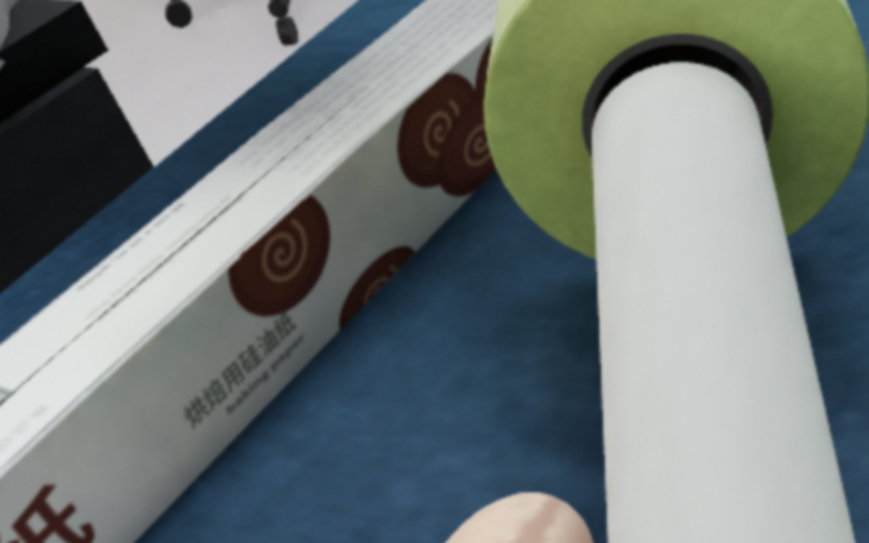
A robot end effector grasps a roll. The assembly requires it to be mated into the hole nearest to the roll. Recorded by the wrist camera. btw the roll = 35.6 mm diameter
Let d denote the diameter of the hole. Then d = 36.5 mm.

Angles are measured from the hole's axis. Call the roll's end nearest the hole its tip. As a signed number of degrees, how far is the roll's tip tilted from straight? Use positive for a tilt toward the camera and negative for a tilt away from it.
+4°
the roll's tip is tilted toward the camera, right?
yes
